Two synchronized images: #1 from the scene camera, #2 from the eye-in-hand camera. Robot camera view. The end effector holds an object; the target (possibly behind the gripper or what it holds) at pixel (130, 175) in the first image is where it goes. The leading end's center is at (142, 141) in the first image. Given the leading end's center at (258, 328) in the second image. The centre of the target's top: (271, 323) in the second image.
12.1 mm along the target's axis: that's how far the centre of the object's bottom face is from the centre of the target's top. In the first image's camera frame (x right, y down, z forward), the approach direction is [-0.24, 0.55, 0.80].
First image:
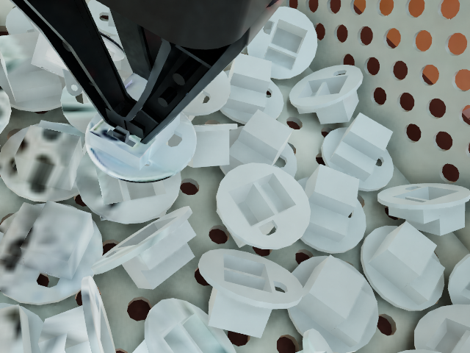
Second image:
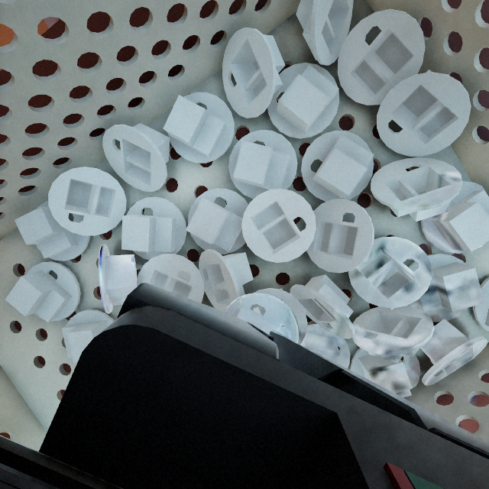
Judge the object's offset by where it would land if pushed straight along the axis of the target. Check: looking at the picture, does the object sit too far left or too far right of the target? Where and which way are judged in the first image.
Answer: Too far right
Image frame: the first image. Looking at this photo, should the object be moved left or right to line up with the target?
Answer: It should be moved left.
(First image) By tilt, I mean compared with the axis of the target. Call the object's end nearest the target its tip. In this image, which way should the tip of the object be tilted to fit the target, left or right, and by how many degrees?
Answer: Left, 4 degrees
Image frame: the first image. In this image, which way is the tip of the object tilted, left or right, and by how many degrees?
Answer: Right, 4 degrees
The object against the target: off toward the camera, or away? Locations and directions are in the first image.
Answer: away
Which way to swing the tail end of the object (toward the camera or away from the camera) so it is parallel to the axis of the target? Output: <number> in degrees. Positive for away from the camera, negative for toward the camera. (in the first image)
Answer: -1
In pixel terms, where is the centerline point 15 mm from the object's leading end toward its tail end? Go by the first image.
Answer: (142, 107)
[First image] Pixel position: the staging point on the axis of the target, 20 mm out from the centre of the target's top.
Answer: (133, 137)
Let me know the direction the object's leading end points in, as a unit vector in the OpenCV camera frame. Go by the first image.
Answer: [-0.17, 0.58, 0.80]
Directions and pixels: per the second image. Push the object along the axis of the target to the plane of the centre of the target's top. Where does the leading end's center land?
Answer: (260, 318)
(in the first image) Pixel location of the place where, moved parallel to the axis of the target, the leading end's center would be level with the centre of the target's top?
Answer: (140, 164)
